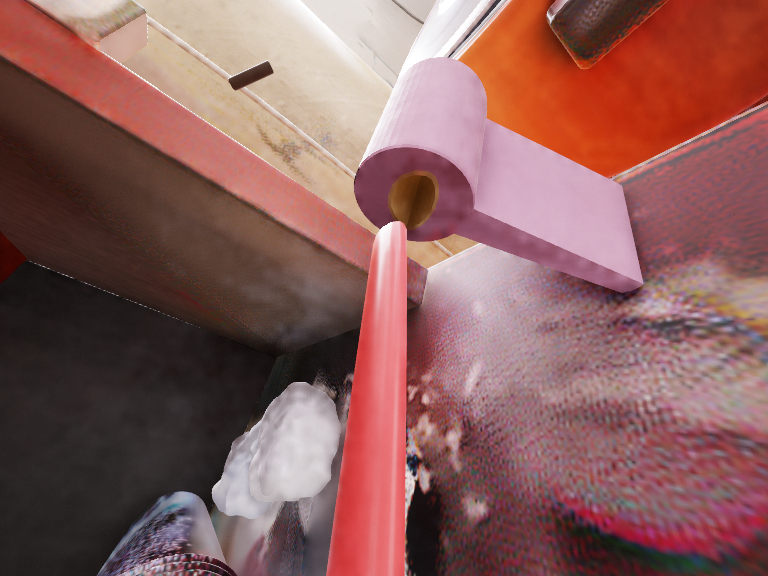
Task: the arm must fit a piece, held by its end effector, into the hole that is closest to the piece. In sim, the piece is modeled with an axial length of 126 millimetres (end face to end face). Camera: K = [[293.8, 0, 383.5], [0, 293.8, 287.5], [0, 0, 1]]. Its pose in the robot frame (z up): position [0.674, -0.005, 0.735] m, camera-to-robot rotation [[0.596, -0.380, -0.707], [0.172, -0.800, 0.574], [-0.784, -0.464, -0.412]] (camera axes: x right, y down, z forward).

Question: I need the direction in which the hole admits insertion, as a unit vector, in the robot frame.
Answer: [0.12, 0.99, 0.00]

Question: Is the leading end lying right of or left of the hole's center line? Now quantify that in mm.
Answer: Left, 2.5 mm

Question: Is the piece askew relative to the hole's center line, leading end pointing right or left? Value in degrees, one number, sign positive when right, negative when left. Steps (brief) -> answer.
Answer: Leading end at [388, 243]
50 mm back along its center line: [368, 538]
If it were straight, that would be at [304, 517]
The difference has a component of 62.5 px right
At about 7.87 px/mm, that's 62.5 / 7.87 = 7.9 mm
Its back end leans asin(7.9 / 50) = 9° that way, so its leading end points left
So: -9

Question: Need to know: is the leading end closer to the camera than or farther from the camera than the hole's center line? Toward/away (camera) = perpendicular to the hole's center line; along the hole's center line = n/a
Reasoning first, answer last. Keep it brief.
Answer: Leading end at [388, 243], hole at [411, 202]
Gap along the axis ≈ 21.2 mm
Pushed straight in, it lands at [408, 179]
Its miss has a component of 20.8 px closer to the camera
Scale that way ≈ 2.92 px/mm
Offset = 20.8 / 2.92 = 7.1 mm
So: Closer

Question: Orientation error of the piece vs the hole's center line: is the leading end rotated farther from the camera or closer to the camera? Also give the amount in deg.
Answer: Farther, 11°

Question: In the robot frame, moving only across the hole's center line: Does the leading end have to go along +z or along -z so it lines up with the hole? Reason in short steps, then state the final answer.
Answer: Move right ≈ 2.5 mm, along [0.46, -0.06, -0.89]
Move farther from the camera ≈ 7.1 mm, along [-0.88, 0.11, -0.46]
z: 2.5 × -0.89 + 7.1 × -0.46 = -5.5 mm
So: -z

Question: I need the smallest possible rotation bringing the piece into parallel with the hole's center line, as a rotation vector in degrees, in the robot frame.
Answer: [-3, 0, -14]
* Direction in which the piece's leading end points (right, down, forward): [0.06, -0.77, 0.63]
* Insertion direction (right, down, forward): [0.24, -0.84, 0.48]
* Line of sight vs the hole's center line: 44°
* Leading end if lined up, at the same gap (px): [394, 263]
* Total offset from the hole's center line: 7.6 mm
